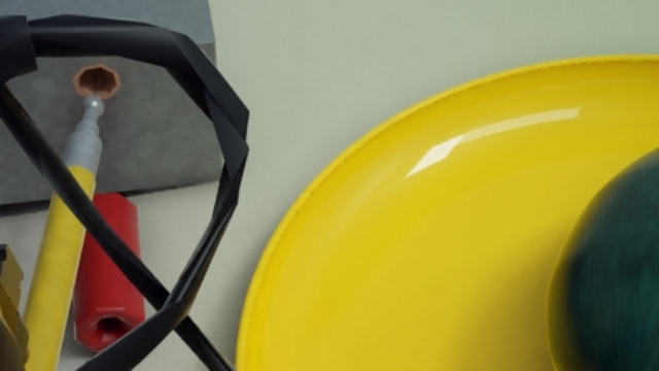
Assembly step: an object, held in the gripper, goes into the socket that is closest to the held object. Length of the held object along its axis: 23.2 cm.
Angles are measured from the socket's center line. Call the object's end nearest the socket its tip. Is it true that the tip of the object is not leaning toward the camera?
No
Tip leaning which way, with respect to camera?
Toward the camera.
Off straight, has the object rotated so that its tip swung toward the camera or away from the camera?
Toward the camera
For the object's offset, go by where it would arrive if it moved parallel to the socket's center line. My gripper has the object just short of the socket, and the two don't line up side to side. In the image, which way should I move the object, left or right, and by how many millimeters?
Right, 1 mm
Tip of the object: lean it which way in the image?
Left
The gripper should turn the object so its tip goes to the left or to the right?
So the tip goes to the left.
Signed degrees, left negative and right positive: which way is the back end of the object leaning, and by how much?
-11°
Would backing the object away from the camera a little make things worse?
No
